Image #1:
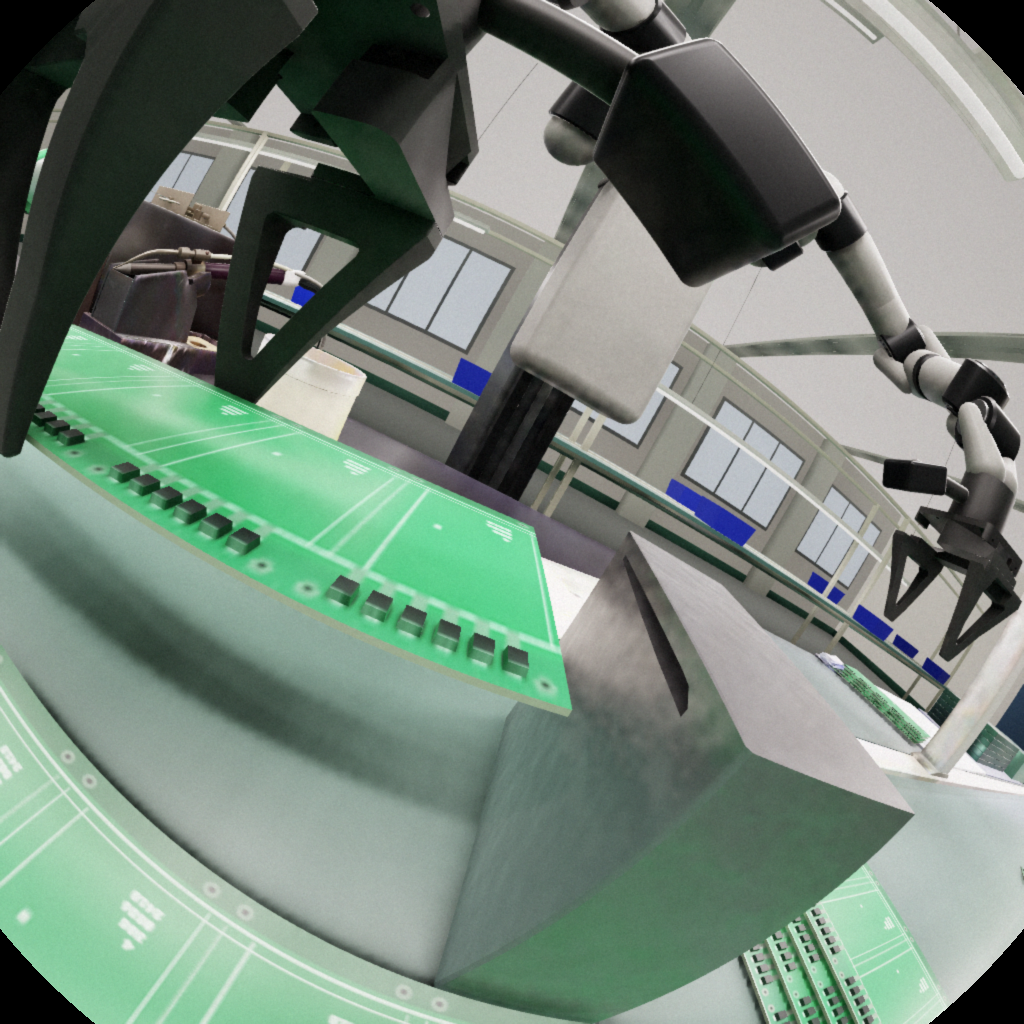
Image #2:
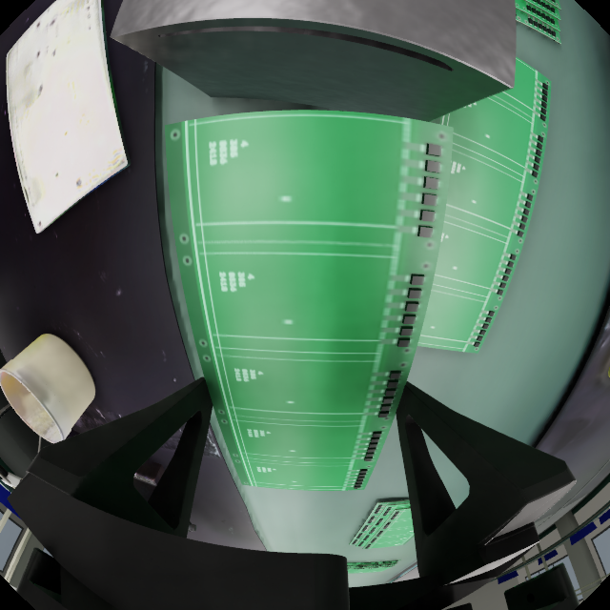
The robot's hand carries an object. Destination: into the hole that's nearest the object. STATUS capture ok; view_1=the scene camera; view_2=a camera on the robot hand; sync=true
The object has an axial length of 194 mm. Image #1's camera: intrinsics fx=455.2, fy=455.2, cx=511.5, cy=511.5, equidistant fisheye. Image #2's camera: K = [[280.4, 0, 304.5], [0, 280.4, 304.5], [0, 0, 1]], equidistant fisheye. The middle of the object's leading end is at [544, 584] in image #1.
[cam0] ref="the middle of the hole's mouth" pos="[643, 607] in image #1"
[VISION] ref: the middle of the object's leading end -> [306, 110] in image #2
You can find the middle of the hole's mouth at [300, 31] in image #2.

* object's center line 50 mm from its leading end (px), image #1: [317, 485]
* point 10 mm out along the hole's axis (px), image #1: [605, 585]
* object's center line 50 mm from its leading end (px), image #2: [304, 284]
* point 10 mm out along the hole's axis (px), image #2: [292, 62]
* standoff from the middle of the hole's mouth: 22.0 mm
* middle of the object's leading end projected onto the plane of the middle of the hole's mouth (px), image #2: [321, 41]
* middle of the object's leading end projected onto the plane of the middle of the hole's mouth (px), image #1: [635, 634]

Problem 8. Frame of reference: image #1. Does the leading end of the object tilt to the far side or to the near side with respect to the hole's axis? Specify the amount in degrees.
far side, 8°

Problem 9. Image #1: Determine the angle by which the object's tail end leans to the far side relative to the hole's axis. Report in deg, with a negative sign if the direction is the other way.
-8

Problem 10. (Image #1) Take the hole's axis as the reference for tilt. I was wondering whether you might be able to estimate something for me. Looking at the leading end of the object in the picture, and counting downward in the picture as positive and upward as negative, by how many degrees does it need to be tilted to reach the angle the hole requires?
+6°

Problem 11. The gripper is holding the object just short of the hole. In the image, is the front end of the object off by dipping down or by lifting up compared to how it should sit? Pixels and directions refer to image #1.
up

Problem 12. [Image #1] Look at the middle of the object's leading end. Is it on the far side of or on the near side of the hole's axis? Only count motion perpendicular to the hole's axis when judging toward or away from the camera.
near side

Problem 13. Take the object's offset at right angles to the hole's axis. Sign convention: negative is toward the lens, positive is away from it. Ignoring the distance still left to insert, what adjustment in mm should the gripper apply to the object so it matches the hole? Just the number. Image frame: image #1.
3.9

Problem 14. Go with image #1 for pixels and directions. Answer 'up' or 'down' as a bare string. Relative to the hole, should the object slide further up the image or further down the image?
up
